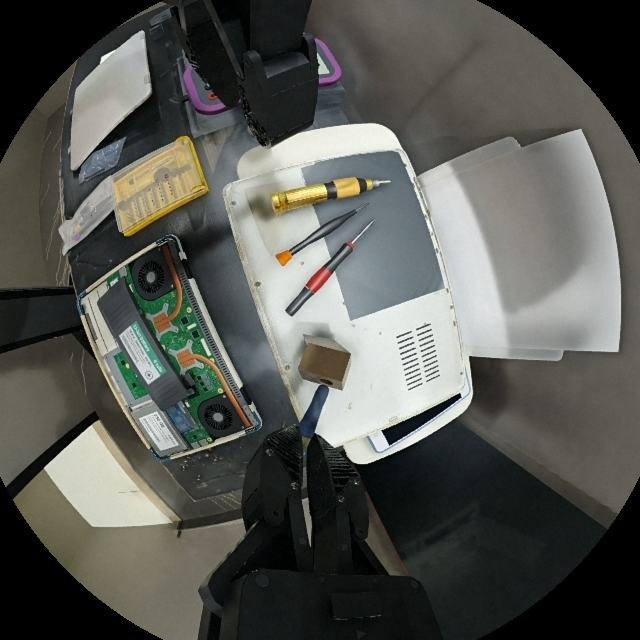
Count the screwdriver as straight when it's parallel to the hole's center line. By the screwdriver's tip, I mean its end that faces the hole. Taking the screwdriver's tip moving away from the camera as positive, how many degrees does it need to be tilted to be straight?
9.1°
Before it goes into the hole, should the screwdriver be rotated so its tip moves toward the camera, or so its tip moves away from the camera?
It should be rotated so its tip moves away from the camera.
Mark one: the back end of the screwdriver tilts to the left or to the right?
left
